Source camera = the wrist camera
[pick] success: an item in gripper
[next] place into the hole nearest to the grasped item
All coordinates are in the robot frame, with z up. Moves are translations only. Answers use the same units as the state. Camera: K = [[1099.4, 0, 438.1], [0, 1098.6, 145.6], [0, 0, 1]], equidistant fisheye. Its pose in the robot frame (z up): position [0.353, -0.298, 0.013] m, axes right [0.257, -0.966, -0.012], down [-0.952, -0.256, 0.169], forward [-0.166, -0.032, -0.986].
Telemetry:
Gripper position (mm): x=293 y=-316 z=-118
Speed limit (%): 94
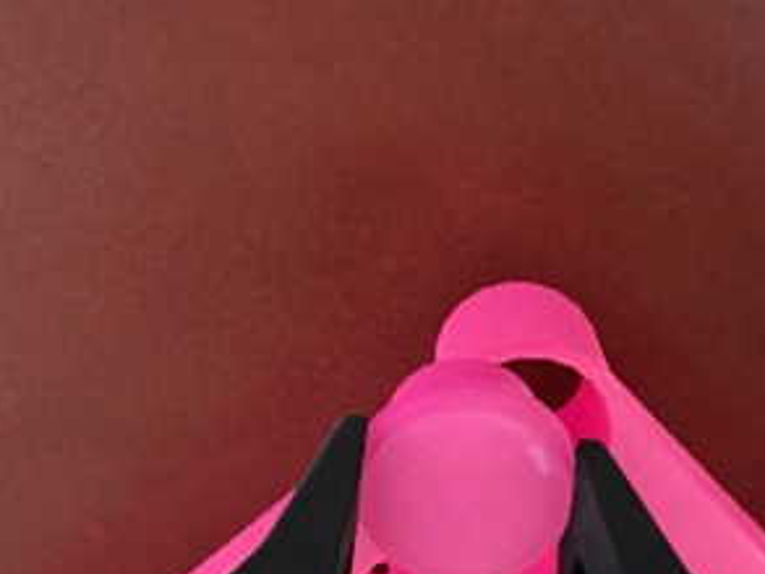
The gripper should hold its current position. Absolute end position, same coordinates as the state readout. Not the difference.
x=293 y=-316 z=-118
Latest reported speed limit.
94%
